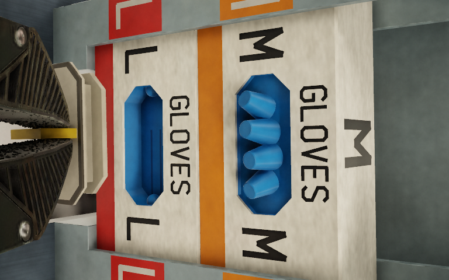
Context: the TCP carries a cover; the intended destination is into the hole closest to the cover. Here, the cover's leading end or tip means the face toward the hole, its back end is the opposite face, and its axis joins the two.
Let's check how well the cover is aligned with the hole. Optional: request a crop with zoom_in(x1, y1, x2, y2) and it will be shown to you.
zoom_in(0, 0, 280, 280)
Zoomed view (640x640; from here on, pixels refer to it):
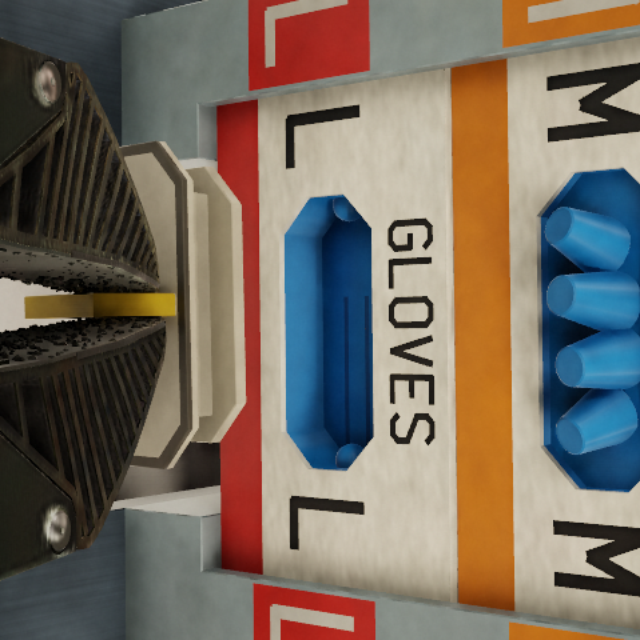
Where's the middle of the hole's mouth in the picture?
(325, 332)
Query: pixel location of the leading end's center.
(199, 305)
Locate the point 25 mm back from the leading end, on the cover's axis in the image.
(78, 306)
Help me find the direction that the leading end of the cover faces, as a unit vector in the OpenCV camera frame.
[0.60, -0.02, 0.80]
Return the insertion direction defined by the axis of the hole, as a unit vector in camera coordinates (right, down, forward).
[0.55, 0.00, 0.83]
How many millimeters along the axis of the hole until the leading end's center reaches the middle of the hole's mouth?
36 mm
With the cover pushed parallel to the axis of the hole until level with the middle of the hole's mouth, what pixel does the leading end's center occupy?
(332, 306)
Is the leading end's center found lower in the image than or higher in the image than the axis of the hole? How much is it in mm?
higher, 5 mm
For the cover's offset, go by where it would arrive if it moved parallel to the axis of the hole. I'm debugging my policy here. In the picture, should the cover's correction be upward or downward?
Downward
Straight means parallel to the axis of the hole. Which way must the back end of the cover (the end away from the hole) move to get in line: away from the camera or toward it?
Toward it
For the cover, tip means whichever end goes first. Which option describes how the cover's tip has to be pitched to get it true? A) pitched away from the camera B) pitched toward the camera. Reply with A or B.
A
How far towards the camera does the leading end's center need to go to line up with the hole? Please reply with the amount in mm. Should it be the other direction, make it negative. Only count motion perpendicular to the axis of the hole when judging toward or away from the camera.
-2
